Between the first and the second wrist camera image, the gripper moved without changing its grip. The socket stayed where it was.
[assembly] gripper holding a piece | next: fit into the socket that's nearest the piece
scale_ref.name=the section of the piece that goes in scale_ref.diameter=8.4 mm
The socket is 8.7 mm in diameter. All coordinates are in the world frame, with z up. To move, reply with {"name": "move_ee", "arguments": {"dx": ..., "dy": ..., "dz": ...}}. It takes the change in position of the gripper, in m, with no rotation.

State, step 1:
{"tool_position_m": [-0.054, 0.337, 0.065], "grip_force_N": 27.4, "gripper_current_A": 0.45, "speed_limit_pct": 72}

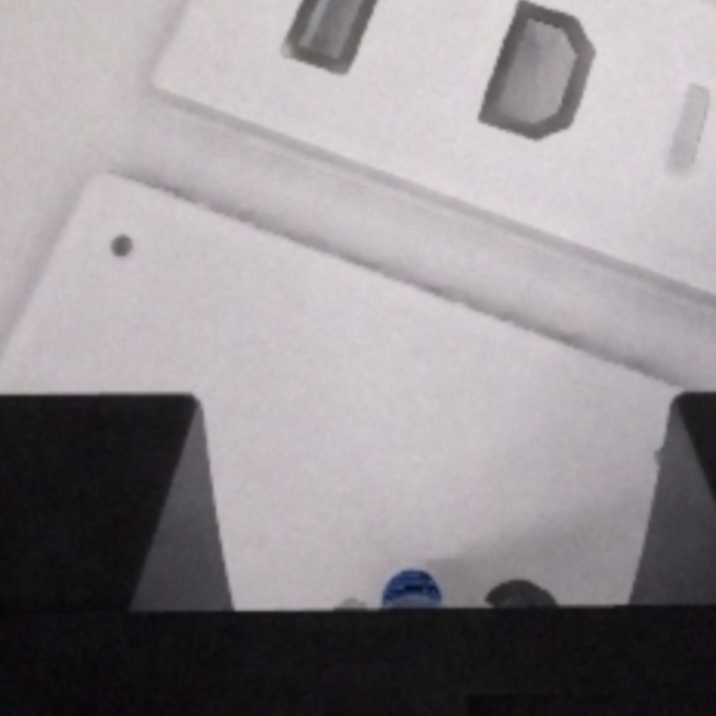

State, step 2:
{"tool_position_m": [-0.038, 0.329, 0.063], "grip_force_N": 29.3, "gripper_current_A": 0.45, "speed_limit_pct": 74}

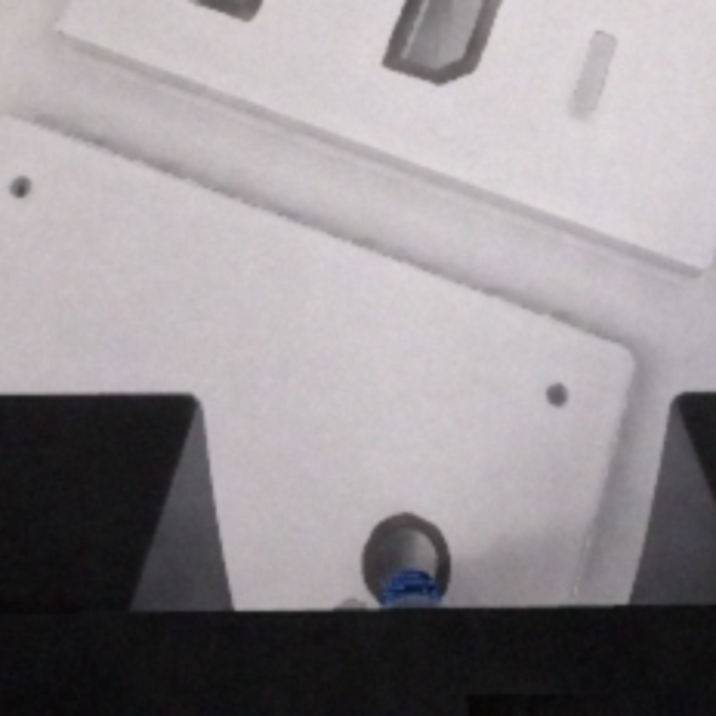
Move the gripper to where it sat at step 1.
{"name": "move_ee", "arguments": {"dx": -0.016, "dy": 0.008, "dz": 0.002}}
